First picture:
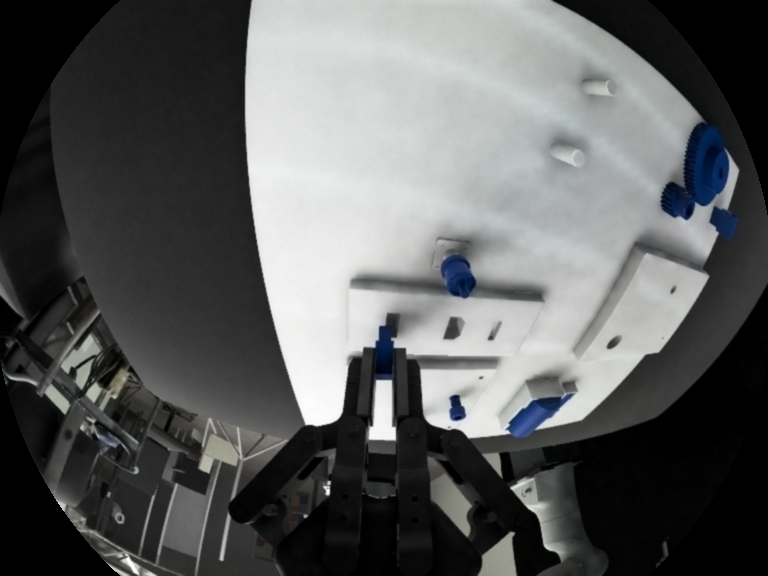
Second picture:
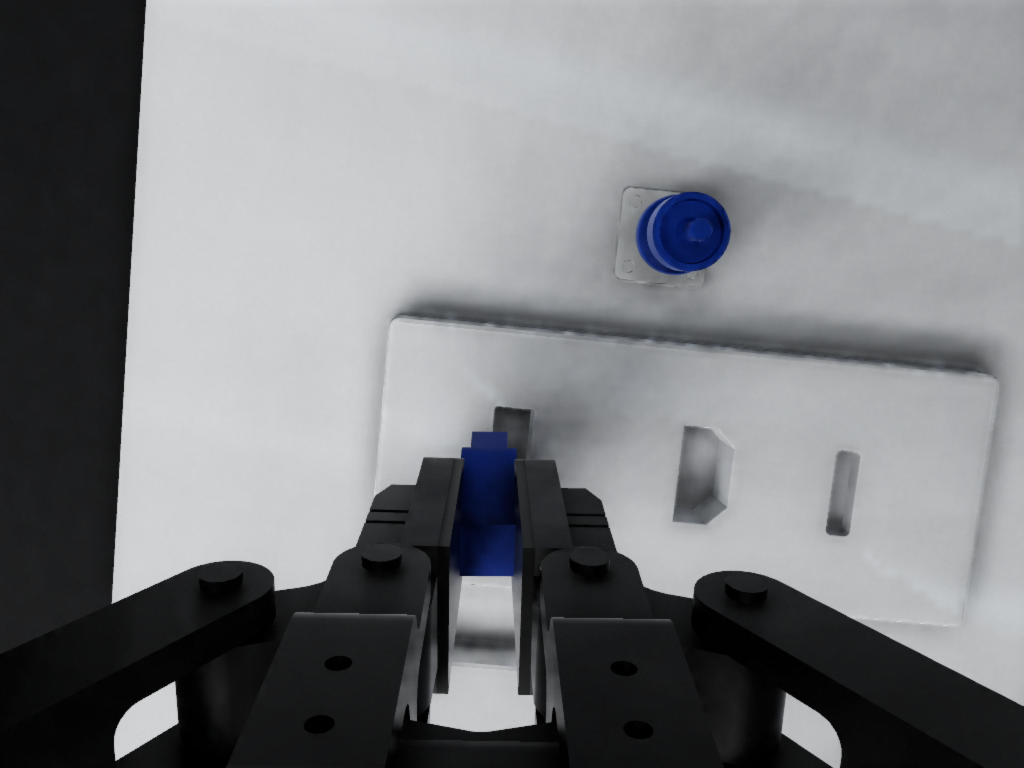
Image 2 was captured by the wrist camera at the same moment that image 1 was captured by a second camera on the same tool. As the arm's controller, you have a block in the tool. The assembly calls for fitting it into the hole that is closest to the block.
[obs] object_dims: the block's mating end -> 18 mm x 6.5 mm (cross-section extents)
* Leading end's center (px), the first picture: [385, 333]
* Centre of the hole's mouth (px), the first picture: [392, 326]
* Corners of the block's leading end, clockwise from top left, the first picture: [379, 325], [391, 326], [390, 341], [379, 340]
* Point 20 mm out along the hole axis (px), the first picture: [392, 353]
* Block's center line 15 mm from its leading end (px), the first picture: [384, 358]
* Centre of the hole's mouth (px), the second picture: [509, 459]
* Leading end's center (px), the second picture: [489, 476]
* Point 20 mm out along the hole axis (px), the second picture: [513, 482]
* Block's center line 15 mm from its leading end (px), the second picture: [488, 516]
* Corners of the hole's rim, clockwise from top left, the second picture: [494, 406], [535, 410], [524, 511], [484, 507]
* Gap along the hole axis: 3.9 mm
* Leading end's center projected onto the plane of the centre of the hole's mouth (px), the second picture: [489, 471]
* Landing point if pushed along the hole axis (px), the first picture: [385, 329]

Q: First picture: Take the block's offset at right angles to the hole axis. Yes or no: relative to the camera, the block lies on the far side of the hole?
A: Yes

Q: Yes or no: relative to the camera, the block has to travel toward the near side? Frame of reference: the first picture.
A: Yes

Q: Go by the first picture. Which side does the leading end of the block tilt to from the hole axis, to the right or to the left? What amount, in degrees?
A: 1.5° right

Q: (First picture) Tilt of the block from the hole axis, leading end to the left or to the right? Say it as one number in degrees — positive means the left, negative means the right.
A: -1.5

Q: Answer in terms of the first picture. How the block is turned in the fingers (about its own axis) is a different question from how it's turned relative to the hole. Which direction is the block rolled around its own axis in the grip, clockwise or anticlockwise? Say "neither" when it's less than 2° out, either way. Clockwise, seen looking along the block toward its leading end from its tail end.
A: neither

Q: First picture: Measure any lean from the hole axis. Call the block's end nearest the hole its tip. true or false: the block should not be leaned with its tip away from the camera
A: false

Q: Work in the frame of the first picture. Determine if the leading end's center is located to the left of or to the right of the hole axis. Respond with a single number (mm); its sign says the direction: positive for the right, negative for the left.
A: -3.9

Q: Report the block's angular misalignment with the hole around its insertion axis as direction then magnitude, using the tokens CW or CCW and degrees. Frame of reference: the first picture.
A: CCW 5.2

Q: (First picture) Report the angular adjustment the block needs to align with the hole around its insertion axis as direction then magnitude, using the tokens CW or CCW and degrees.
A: CW 5.2

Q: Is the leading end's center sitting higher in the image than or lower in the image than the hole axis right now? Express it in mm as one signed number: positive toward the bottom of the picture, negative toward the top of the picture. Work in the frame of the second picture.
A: 2.4

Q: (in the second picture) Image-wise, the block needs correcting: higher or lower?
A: Higher

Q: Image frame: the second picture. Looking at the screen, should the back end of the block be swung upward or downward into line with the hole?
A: upward

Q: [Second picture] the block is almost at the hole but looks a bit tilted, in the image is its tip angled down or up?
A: its tip is angled up.

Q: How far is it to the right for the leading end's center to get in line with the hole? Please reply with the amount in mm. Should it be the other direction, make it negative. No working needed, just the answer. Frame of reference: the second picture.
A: 3.9

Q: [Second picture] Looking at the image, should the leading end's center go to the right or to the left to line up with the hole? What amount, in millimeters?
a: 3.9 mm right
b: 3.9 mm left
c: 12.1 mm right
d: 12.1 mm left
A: a
